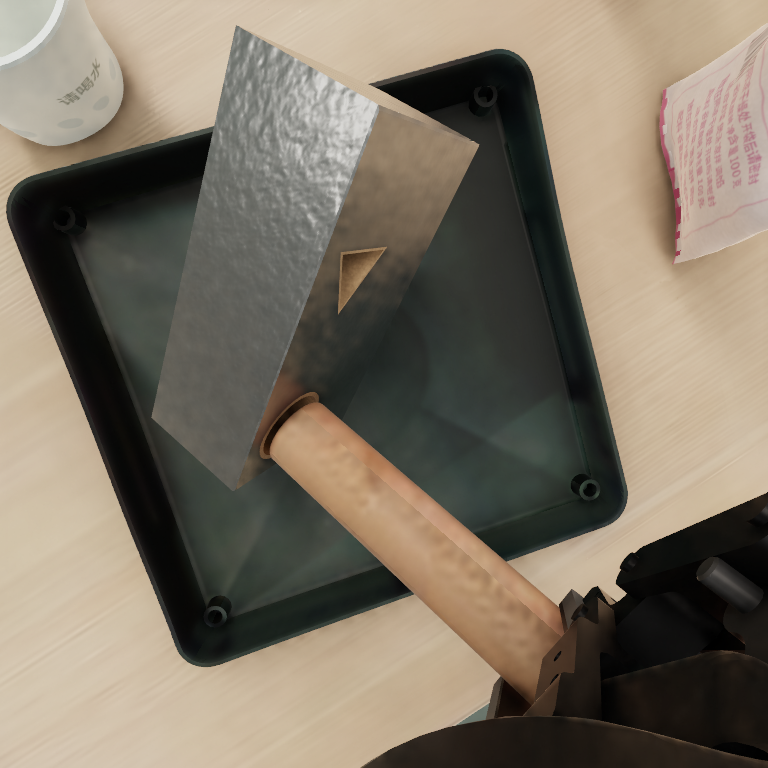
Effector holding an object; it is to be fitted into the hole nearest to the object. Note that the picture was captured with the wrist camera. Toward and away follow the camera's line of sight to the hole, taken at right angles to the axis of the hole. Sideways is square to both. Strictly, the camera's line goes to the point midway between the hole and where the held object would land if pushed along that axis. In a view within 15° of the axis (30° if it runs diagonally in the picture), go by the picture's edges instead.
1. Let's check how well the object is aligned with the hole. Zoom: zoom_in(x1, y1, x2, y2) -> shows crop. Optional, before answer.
zoom_in(200, 320, 510, 630)
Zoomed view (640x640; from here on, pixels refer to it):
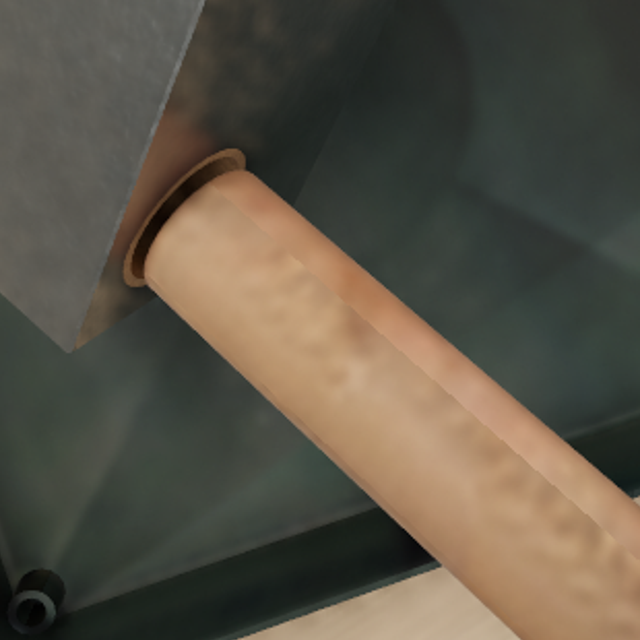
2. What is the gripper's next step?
Swing the object's back end 2.4 degrees toward the top of the picture and 3.1 degrees to the far side, pivoting on its leading end. Move the object 2.0 mm to the far side. Then guide it straight in.
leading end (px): (198,226)
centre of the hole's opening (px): (186,218)
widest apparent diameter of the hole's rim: 154 px
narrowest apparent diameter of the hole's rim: 51 px
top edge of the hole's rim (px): (236,160)
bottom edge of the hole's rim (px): (136,277)
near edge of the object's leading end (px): (175,206)
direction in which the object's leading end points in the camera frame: [-0.75, -0.59, 0.30]
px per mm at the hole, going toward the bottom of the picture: 5.3
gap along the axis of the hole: 3.5 mm
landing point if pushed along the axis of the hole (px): (184,215)
